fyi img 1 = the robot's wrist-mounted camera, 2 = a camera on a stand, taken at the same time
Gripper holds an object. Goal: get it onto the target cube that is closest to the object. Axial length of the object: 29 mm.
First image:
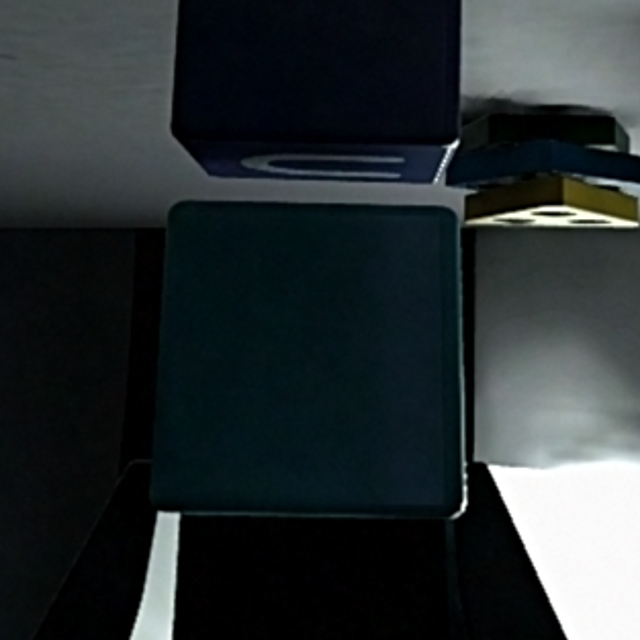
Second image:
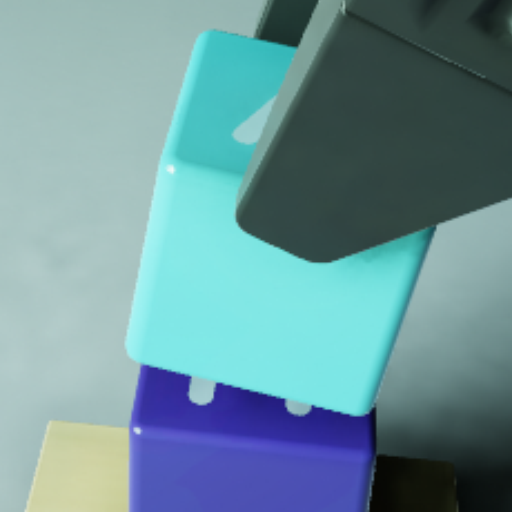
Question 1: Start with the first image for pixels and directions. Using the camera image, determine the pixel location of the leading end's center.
x=312, y=232
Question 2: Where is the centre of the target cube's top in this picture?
x=318, y=164
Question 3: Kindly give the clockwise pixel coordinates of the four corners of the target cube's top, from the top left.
x=165, y=137, x=462, y=147, x=441, y=186, x=205, y=178
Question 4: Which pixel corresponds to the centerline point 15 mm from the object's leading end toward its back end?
x=309, y=371
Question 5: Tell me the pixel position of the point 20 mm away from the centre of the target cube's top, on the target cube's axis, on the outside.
x=311, y=348
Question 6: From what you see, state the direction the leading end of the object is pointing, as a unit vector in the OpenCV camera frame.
[0.02, -0.95, 0.32]
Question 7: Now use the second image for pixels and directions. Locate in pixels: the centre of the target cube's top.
x=258, y=355
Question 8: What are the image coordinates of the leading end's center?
x=259, y=308
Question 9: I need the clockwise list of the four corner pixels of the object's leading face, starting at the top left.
x=164, y=207, x=380, y=258, x=371, y=426, x=120, y=364
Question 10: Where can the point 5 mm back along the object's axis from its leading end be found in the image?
x=267, y=278
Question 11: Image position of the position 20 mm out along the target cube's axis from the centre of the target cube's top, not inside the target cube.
x=268, y=229
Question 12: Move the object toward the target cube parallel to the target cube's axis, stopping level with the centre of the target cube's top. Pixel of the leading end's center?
x=255, y=353
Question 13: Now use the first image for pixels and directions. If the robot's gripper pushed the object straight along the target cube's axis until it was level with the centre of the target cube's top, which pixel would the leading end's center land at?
x=315, y=165
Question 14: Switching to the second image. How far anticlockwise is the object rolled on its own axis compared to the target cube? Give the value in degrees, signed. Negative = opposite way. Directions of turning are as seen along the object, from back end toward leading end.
-3
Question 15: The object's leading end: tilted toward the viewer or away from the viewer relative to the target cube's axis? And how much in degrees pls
1° away
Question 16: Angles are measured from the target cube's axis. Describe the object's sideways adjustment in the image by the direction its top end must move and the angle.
Left, 8°
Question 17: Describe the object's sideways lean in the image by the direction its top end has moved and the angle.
Right, 8°
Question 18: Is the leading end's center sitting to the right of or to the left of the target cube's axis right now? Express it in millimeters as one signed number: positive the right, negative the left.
-0.4
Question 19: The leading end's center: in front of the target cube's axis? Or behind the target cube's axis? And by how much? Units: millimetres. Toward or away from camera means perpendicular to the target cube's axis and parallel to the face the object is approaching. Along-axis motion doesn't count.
0.4 mm behind
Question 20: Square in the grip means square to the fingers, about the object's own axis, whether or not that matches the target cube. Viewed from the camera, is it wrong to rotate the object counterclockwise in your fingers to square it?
No
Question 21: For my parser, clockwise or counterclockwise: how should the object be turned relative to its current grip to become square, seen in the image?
counterclockwise
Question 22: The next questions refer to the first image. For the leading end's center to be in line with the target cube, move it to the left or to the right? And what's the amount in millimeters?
0.4 mm right
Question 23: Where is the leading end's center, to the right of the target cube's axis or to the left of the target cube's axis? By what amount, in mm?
0.4 mm left
